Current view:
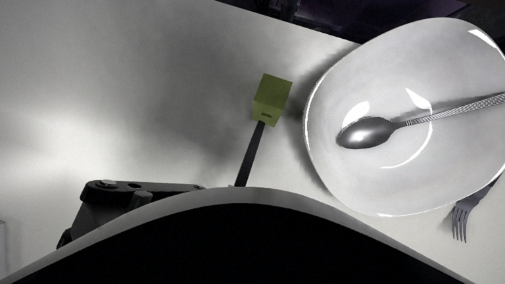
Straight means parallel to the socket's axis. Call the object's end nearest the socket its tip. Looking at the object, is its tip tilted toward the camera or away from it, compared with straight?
away

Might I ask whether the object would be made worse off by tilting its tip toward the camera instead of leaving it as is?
No

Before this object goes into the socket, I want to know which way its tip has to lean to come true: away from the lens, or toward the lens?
Toward the lens

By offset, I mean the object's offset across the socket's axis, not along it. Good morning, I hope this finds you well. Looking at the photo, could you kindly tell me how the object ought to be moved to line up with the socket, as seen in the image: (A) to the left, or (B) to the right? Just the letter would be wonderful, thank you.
B
